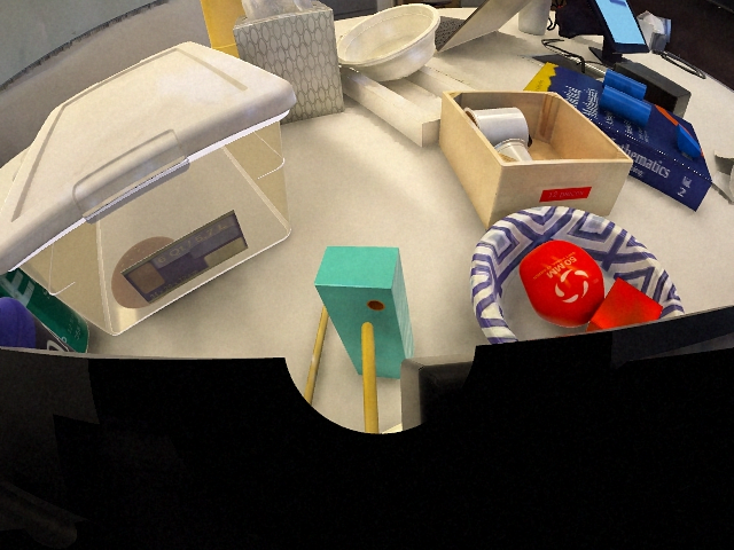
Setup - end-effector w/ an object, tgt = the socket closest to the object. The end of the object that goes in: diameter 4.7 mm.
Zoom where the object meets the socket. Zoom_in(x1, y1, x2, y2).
zoom_in(310, 300, 430, 420)
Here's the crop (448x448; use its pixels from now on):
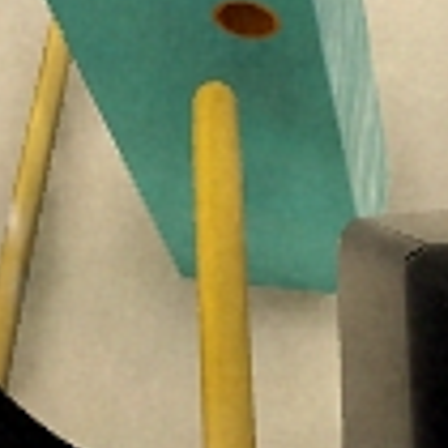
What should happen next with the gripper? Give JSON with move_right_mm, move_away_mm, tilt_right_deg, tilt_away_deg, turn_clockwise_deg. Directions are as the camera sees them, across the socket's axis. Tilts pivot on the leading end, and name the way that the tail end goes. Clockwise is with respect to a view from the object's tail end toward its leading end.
{"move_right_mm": 1.7, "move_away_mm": -4.6, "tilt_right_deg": -13, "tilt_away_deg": 2, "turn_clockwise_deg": 0}
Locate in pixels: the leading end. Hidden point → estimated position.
[214, 90]
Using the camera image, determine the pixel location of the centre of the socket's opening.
[246, 19]
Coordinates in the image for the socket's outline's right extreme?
[274, 25]
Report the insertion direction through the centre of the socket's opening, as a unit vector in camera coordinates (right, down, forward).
[0.19, -0.77, 0.60]
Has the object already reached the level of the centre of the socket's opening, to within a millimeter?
no
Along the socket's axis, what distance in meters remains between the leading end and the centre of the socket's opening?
0.0065 m
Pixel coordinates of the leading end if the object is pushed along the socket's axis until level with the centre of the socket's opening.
[225, 38]
